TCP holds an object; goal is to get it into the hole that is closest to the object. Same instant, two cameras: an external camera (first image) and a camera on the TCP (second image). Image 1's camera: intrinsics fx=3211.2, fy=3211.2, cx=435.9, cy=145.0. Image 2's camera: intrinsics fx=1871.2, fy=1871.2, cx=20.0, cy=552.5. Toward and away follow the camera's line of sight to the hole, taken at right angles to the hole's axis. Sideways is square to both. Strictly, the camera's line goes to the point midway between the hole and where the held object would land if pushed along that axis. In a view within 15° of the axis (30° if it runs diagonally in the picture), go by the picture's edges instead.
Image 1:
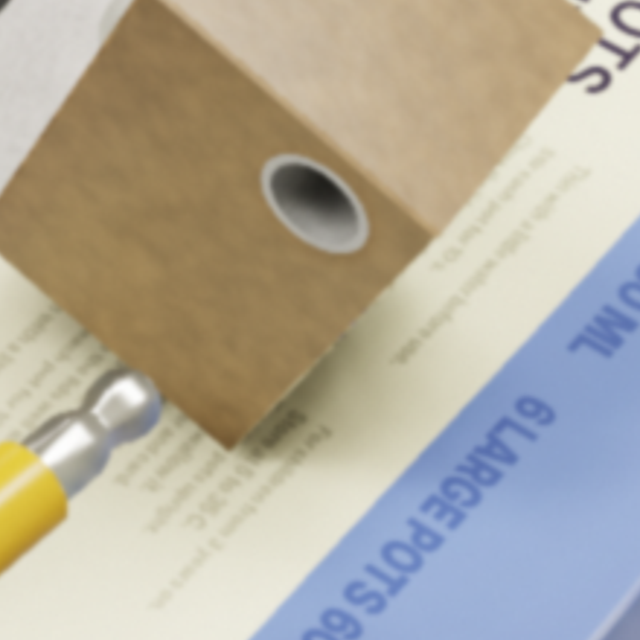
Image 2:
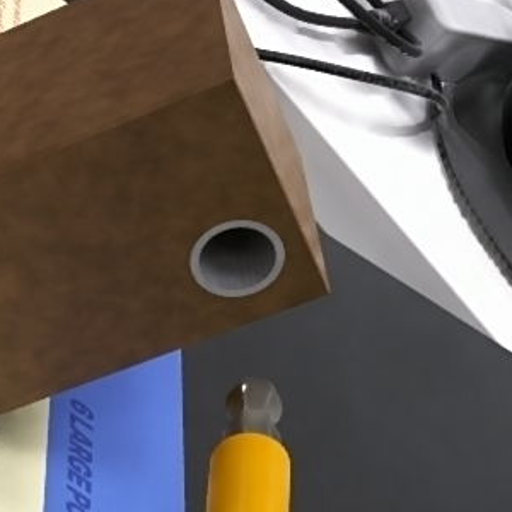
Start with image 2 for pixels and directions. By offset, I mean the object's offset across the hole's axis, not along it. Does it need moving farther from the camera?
Yes.
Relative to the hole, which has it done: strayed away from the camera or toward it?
toward
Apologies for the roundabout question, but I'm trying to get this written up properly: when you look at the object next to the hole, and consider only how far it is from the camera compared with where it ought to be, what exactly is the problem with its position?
It's too close to the camera
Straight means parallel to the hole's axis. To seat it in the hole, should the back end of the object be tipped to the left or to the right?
right
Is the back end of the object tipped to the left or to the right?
left
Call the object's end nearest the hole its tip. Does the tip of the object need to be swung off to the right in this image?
No.
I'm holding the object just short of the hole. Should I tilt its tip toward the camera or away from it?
Toward the camera.
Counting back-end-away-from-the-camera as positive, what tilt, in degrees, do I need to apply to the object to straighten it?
7.0 degrees
